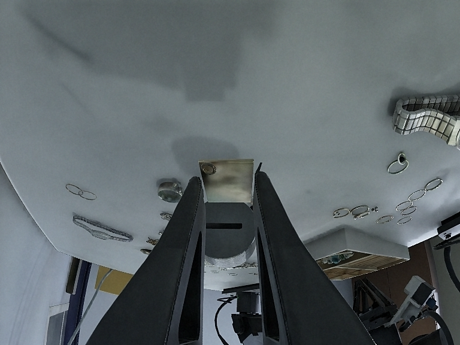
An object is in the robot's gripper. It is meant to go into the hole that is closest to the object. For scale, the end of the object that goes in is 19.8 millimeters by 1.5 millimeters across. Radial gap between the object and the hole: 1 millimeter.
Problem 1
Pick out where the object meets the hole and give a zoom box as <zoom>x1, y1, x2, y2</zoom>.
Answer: <zoom>180, 150, 290, 260</zoom>
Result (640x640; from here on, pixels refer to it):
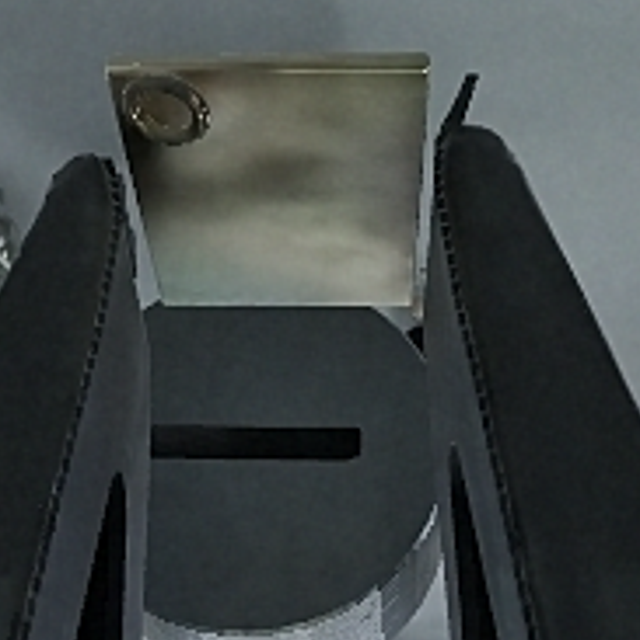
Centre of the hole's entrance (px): (249, 443)
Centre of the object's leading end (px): (287, 301)
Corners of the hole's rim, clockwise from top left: (141, 424), (362, 427), (361, 461), (138, 457)
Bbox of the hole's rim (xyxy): [138, 424, 362, 461]
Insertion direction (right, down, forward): [0.08, 0.58, 0.81]
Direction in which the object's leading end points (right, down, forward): [0.09, 0.57, 0.81]
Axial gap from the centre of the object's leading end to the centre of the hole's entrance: 32 mm
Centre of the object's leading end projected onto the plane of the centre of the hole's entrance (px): (315, 460)
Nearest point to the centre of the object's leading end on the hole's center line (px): (204, 281)

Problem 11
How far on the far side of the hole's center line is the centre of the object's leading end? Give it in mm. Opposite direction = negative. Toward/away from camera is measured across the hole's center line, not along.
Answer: -3

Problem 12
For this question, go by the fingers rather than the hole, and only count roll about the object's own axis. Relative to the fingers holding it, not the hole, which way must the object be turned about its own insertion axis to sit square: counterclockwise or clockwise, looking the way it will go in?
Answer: Counterclockwise

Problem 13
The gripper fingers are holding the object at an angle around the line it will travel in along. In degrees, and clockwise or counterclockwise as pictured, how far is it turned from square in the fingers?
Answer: 2 degrees, clockwise

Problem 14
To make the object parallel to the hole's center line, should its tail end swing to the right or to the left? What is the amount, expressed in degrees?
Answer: 0°

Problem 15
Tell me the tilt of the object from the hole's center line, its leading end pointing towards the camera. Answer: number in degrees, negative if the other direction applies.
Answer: -1

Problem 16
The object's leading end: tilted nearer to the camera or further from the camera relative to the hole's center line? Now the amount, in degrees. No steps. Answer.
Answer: 1° further
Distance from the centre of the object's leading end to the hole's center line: 7 mm
